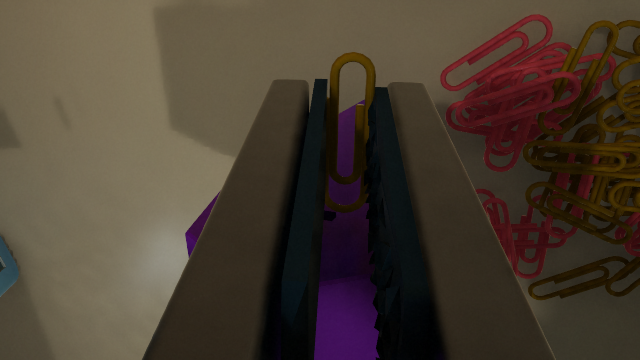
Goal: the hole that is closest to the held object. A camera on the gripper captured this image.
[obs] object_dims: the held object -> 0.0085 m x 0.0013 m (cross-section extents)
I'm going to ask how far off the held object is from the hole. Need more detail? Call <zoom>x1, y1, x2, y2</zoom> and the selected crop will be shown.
<zoom>190, 40, 440, 290</zoom>
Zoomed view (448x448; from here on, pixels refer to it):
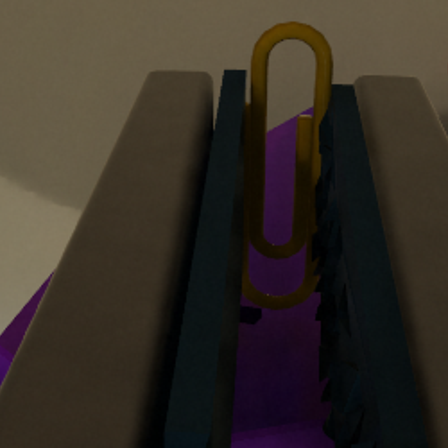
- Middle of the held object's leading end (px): (275, 309)
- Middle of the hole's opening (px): (214, 309)
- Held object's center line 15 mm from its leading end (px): (279, 174)
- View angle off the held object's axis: 55.4°
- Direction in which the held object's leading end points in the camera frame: [-0.01, 0.85, 0.52]
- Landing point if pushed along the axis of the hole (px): (274, 325)

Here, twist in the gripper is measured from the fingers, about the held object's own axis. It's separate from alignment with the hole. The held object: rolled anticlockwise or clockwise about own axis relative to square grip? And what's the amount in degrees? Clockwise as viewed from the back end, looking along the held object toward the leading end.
1.8° clockwise

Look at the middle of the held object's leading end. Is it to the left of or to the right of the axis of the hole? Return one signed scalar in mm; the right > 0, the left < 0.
+6.2

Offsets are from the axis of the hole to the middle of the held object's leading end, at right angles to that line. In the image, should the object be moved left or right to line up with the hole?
Left

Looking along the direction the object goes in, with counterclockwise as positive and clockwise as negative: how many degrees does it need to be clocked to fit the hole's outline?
-11.4°

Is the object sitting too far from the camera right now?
No

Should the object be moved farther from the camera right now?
Yes

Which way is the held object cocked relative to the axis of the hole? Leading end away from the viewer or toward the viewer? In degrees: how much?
1.1° away
